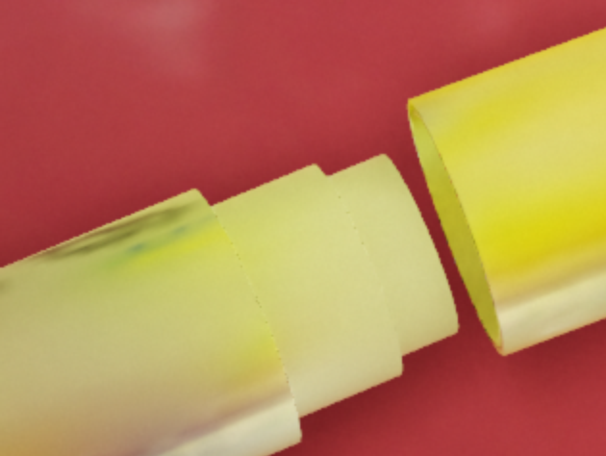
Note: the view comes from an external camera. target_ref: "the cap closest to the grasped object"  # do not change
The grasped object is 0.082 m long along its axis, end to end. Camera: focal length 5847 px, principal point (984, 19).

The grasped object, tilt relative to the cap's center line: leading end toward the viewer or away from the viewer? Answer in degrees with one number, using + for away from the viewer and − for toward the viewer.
2
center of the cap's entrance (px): (456, 227)
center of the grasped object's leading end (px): (419, 243)
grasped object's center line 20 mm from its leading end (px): (209, 330)
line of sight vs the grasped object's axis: 82°
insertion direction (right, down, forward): [0.92, -0.34, 0.19]
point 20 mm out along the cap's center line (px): (242, 306)
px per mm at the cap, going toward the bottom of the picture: 11.3
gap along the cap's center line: 3 mm
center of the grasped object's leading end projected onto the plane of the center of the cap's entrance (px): (454, 230)
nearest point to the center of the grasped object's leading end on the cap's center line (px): (420, 240)
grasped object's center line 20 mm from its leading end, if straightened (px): (205, 322)
